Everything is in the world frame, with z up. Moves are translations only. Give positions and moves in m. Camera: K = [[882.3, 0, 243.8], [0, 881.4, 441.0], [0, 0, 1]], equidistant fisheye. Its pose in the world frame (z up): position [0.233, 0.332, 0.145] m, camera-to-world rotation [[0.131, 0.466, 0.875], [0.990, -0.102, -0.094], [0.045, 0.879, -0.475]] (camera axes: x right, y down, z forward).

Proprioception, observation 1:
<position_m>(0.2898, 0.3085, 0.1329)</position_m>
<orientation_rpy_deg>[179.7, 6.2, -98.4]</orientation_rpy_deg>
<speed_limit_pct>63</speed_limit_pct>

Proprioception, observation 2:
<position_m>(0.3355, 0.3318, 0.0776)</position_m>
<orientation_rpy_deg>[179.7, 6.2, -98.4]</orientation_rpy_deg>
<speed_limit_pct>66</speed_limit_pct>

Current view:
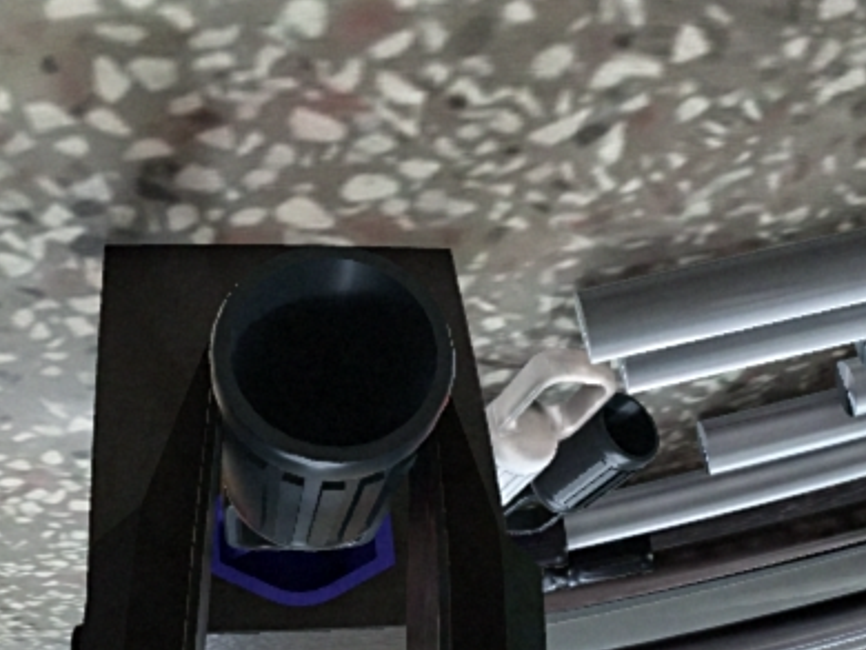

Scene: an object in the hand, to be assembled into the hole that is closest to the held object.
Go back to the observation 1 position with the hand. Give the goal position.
(0.2898, 0.3085, 0.1329)
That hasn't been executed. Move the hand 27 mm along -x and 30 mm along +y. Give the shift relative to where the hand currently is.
(-0.0270, 0.0300, 0.0000)
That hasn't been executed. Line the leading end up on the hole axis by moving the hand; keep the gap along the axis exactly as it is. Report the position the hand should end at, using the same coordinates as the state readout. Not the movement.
(0.3356, 0.3324, 0.0774)
